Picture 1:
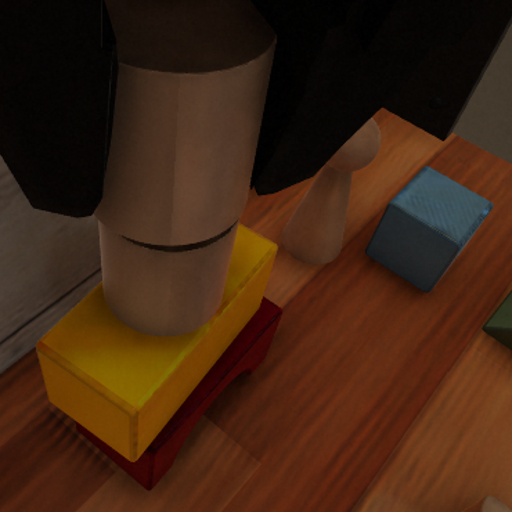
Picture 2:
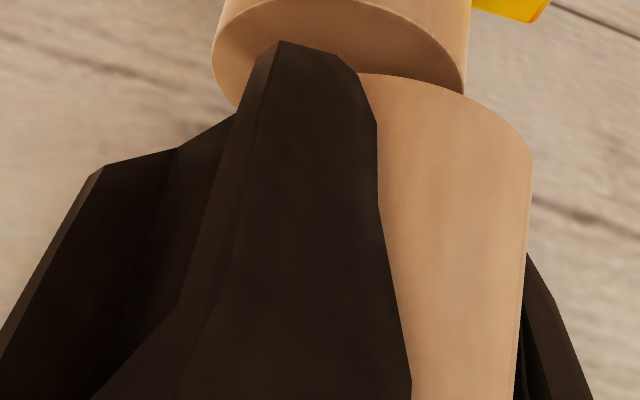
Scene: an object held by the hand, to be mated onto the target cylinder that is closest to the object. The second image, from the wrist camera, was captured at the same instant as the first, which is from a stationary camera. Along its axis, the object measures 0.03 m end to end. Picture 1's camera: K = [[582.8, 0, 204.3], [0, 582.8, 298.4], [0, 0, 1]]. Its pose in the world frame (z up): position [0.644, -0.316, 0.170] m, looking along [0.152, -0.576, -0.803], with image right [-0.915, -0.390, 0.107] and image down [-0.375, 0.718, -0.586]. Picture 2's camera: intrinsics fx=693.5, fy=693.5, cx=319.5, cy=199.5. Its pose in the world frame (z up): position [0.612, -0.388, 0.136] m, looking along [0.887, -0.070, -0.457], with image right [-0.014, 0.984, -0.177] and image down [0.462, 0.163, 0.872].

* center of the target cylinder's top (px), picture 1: [170, 196]
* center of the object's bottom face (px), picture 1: [166, 188]
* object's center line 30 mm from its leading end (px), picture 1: [173, 18]
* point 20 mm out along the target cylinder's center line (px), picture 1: [177, 110]
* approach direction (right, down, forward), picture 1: [-0.11, 0.59, 0.80]
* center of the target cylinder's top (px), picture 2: [334, 89]
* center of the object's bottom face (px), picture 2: [388, 156]
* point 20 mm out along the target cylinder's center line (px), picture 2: [301, 250]
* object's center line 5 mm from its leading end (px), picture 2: [380, 199]
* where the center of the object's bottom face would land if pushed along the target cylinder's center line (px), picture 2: [399, 88]
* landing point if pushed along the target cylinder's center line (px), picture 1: [163, 223]
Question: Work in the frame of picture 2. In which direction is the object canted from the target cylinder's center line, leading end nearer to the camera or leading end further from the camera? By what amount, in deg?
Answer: nearer, 3°
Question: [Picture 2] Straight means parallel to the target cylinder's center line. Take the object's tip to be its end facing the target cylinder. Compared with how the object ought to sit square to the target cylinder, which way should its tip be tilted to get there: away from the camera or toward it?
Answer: Away from the camera
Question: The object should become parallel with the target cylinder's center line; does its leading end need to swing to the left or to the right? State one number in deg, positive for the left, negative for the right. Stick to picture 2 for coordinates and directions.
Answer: 2
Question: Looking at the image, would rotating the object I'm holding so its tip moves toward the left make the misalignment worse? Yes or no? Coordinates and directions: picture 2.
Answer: No
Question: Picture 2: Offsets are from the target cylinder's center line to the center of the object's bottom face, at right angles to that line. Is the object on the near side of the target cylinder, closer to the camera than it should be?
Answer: Yes
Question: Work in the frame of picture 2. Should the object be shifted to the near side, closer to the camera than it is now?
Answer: No
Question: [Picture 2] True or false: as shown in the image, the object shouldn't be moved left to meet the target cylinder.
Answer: False
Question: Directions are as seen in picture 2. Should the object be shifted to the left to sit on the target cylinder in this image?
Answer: Yes
